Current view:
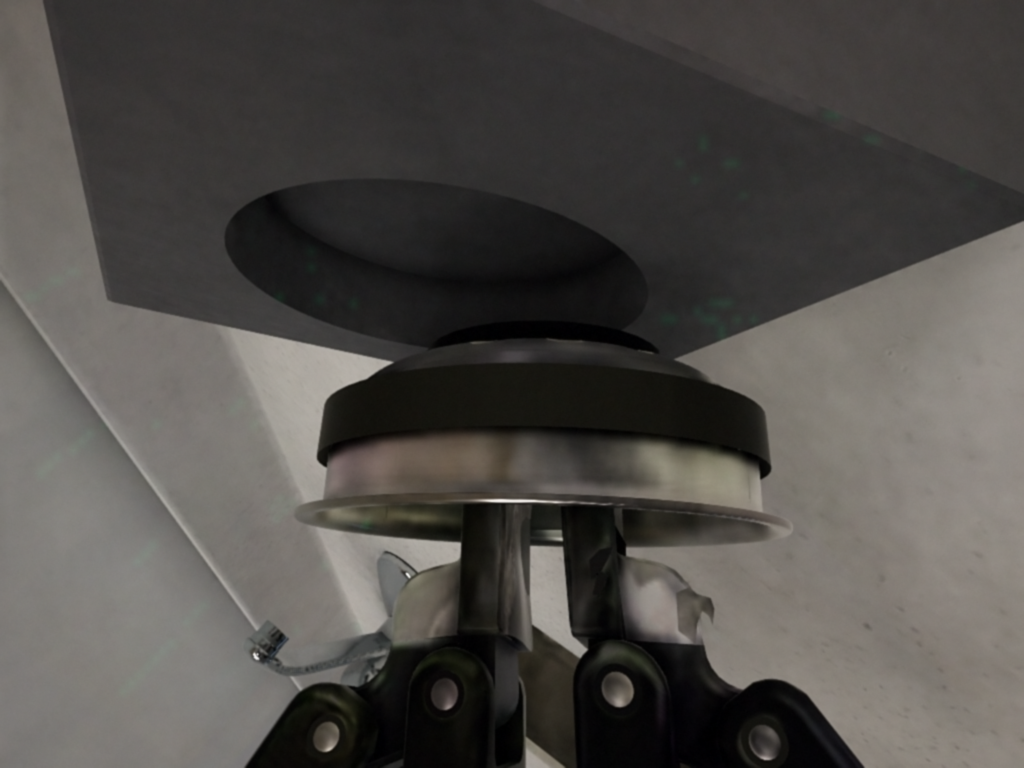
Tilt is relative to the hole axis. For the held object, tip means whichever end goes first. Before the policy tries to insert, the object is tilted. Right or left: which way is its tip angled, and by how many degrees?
Left, 4 degrees

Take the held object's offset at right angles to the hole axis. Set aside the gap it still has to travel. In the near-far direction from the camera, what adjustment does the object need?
Move it farther from the camera.

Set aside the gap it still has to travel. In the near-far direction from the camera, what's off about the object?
It's too near the camera.

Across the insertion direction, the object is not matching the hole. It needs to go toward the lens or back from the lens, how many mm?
Back from the lens, 6 mm.

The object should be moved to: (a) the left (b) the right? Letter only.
a
